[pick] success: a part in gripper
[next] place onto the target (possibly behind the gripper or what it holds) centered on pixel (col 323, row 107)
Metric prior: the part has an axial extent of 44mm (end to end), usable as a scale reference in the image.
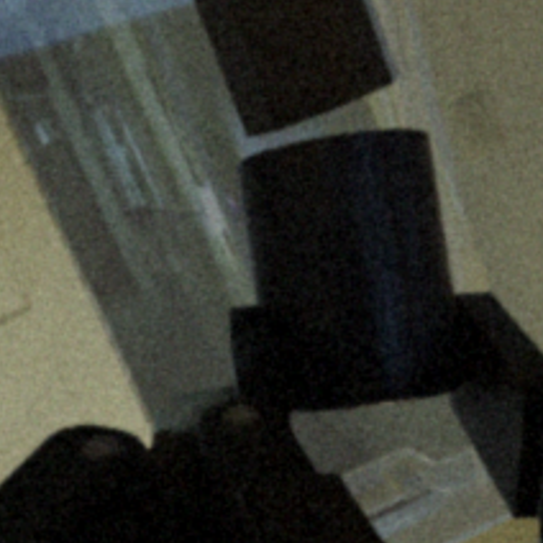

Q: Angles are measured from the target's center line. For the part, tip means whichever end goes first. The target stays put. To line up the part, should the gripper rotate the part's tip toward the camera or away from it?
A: Rotate the tip 16.2° toward the camera.
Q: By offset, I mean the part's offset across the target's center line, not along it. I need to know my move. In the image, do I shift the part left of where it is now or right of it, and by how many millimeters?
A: Right of it, 2 mm
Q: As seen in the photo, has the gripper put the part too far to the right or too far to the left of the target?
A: It has put it too far to the left.
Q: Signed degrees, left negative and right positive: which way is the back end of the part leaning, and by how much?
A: -11.7°
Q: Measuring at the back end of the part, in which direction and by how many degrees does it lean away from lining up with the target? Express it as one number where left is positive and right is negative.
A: +11.7°
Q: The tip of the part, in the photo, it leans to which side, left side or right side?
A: right
